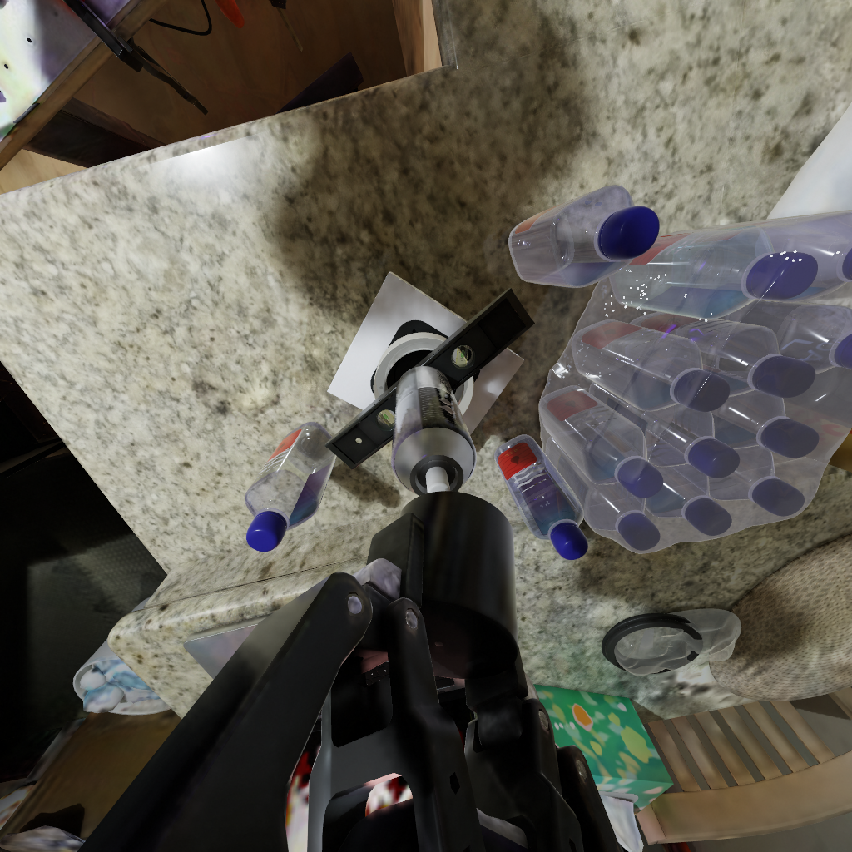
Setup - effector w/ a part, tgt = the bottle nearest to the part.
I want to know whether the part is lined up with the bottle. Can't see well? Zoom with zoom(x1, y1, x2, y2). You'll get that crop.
zoom(370, 450, 550, 630)
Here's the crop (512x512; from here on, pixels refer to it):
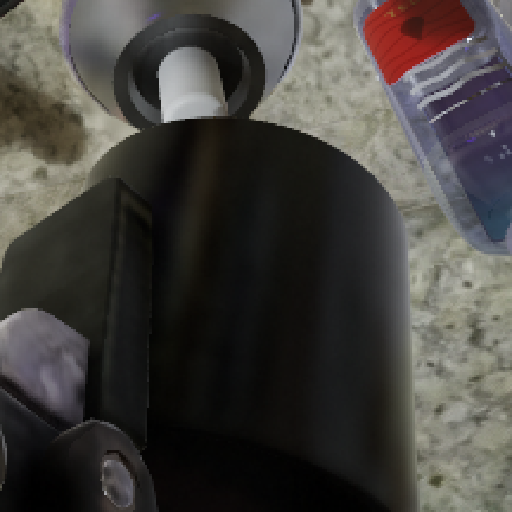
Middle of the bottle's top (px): [196, 123]
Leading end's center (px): [238, 237]
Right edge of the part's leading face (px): [408, 244]
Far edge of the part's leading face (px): [259, 340]
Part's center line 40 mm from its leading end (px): [203, 497]
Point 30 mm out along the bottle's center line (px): [214, 240]
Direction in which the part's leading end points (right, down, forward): [0.17, -0.54, 0.82]
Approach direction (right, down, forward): [-0.06, -0.42, 0.91]
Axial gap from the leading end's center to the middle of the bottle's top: 28 mm
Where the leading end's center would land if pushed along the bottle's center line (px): [218, 130]

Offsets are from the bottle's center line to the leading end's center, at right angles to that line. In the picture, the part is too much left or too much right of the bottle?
Too much right

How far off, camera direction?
2 mm too far from the camera.

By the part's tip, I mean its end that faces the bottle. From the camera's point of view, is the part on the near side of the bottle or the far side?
The far side.

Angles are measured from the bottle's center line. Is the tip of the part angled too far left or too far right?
Too far right

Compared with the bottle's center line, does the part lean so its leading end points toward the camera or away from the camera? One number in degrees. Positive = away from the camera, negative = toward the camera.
-7

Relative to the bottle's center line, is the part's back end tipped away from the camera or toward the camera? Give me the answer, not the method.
Away
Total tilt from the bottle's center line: 16°
